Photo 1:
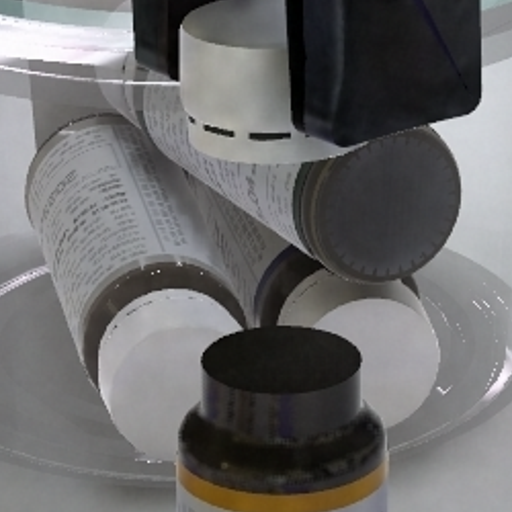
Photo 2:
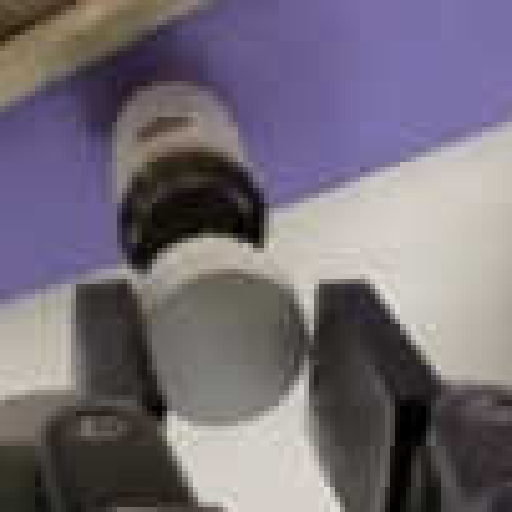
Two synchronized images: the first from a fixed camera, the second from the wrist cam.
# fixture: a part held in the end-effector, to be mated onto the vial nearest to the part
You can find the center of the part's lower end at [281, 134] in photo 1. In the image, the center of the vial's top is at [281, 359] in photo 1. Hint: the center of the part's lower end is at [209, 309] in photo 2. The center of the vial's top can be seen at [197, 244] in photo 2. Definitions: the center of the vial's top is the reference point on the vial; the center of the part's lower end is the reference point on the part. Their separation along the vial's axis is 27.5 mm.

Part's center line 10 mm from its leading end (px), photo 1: [277, 48]
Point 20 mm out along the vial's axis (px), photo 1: [281, 196]
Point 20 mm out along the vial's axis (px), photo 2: [207, 290]
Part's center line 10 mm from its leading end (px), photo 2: [221, 339]
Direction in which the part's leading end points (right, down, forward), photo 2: [0.02, -0.27, 0.96]
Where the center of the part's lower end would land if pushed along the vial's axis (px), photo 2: [195, 243]
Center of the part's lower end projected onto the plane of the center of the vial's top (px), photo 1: [281, 360]

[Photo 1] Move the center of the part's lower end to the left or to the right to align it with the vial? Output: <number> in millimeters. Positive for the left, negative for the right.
0

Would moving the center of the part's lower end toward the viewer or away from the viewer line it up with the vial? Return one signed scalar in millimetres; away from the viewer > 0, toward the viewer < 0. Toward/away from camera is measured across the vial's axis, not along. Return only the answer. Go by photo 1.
0

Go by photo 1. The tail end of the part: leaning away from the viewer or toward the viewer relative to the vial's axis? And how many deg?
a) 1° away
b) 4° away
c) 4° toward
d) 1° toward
b

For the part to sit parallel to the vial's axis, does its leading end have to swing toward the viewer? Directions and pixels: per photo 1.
No
